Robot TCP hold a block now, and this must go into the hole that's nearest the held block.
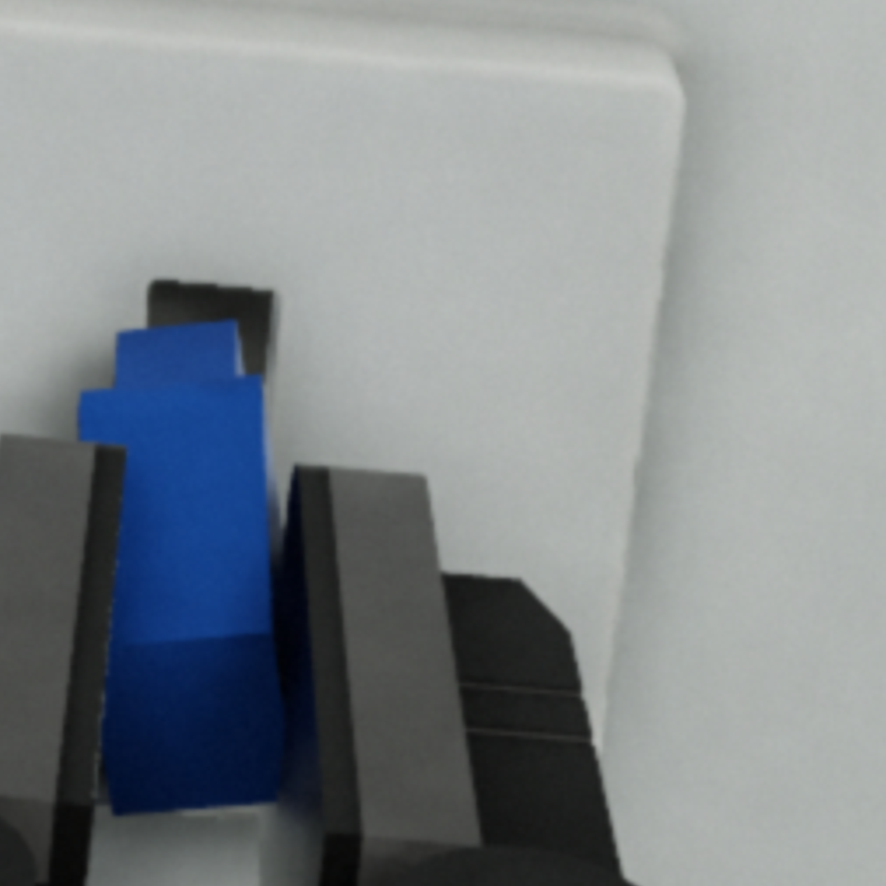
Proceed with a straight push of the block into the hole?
No. Roll the block 10 deg clockwise, as seen from its tail end. Then guide it straight in.
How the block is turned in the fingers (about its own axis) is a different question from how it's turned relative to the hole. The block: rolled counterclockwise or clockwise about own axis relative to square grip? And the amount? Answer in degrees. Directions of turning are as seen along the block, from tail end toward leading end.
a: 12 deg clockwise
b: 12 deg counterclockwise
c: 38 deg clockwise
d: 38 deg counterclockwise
b
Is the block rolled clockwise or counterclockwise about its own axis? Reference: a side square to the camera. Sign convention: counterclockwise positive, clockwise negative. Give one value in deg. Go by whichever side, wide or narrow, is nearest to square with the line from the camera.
8
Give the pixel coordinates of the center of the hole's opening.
(202, 441)
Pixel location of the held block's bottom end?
(197, 471)
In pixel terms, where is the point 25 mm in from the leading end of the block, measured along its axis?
(191, 717)
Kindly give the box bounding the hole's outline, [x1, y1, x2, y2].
[128, 283, 278, 594]
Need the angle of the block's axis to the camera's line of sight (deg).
29 deg
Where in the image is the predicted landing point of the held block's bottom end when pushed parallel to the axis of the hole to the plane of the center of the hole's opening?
(198, 442)
